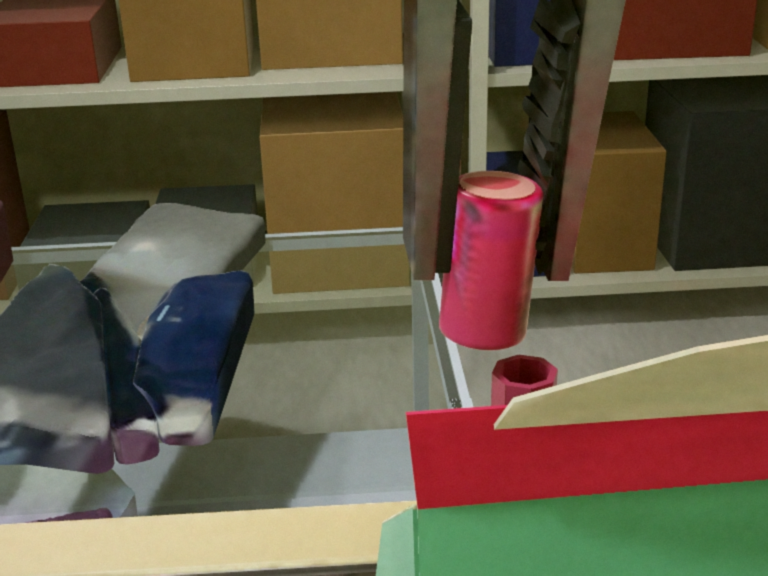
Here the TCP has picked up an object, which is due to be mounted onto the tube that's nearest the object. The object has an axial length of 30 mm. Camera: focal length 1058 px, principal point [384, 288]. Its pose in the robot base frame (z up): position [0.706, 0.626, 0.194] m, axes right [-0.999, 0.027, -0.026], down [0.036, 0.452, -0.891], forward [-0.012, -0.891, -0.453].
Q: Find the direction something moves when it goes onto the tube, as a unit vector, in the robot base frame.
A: [0.00, 0.00, -1.00]

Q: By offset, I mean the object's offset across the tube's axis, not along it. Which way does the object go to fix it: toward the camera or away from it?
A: Toward the camera, 2.1 mm.

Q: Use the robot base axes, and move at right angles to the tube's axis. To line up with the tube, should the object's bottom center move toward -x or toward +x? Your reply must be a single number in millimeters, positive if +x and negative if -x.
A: -8.0

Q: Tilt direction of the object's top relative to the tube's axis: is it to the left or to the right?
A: Right

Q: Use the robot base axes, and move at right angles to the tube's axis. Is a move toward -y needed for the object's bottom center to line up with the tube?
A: No

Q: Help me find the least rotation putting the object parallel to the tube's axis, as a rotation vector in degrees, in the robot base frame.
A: [0, 4, 0]

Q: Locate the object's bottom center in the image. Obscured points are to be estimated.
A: [482, 330]

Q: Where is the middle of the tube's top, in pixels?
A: [524, 371]

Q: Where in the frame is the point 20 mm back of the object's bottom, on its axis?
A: [492, 235]

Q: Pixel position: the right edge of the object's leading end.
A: [526, 334]

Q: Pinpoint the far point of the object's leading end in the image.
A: [483, 310]

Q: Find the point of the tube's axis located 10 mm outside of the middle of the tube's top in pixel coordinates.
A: [526, 326]

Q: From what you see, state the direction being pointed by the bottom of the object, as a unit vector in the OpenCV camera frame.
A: [-0.05, 0.89, 0.44]

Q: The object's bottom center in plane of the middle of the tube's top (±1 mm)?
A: No

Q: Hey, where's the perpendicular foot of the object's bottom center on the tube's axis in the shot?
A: [525, 336]

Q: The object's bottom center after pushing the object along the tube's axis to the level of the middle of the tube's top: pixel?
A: [481, 364]
